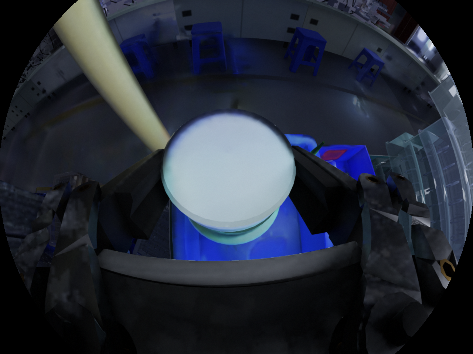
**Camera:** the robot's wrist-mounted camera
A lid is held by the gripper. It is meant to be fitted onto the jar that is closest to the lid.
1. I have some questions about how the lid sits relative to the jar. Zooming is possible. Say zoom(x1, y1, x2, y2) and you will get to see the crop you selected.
zoom(100, 90, 300, 290)
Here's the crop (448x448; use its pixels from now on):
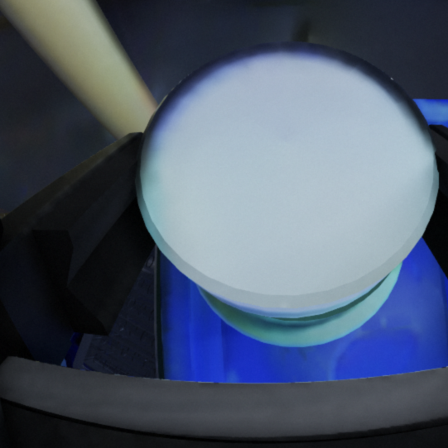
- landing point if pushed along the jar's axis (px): [287, 191]
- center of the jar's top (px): [297, 205]
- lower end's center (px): [287, 184]
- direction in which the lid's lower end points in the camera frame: [-0.03, 0.42, 0.91]
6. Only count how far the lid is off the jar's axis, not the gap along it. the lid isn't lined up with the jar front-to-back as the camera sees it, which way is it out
back, away from the camera
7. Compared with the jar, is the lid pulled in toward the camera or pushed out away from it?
Pushed out
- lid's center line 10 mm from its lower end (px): [286, 165]
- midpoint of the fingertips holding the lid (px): [286, 156]
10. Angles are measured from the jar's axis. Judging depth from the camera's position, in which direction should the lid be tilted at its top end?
Toward the camera's position
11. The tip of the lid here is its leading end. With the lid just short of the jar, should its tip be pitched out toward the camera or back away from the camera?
Back away from the camera
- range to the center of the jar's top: 9.7 cm
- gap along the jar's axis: 5.6 mm
